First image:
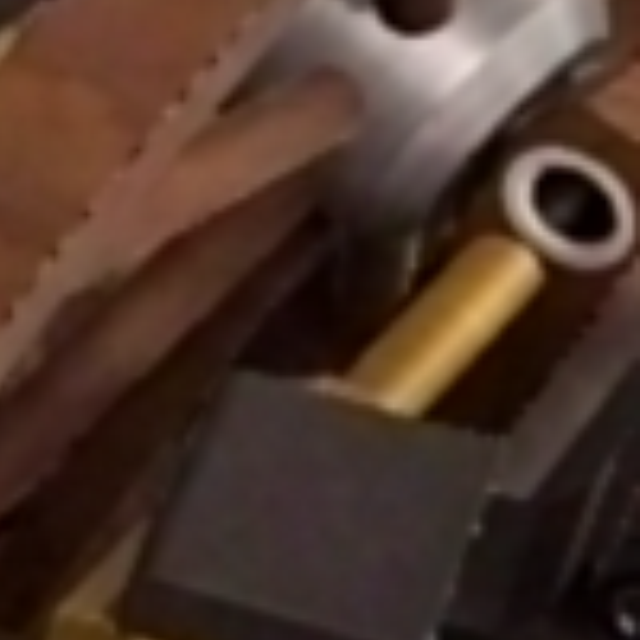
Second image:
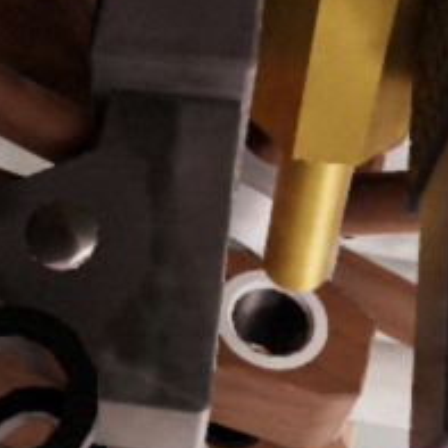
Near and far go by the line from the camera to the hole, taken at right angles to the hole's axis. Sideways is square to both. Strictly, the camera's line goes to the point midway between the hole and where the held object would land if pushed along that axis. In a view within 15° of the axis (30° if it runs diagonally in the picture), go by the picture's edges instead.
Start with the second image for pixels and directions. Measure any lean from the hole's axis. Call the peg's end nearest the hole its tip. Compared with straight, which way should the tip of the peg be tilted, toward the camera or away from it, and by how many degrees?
Toward the camera, 6°
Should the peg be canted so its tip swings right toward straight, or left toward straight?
Left
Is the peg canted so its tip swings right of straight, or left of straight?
Right
